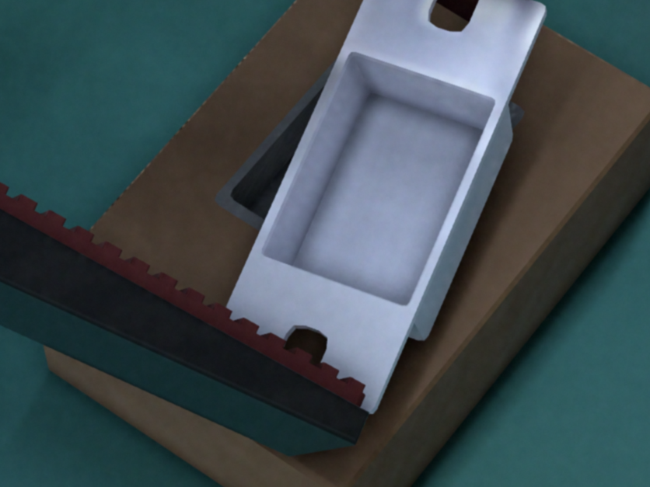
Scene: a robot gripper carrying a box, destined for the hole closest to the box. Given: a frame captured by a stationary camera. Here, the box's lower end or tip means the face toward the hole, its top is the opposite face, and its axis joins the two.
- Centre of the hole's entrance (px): (370, 155)
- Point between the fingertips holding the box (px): (442, 208)
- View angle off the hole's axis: 32 deg
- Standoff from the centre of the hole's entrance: 5.8 mm
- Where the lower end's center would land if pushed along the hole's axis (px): (396, 233)
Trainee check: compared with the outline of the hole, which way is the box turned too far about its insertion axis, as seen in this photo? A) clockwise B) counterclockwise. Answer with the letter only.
B
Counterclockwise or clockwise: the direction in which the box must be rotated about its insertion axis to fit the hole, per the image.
clockwise
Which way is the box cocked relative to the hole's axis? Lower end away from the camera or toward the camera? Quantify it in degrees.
Away, 11 deg
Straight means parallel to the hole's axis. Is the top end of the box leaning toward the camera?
Yes
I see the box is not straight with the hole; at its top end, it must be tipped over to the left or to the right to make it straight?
It must be tipped to the right.
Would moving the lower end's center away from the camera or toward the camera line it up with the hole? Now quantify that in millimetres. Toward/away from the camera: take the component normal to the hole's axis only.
Away, 13.0 mm
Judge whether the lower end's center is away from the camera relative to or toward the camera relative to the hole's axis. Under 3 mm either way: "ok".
Toward
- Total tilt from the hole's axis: 14 deg
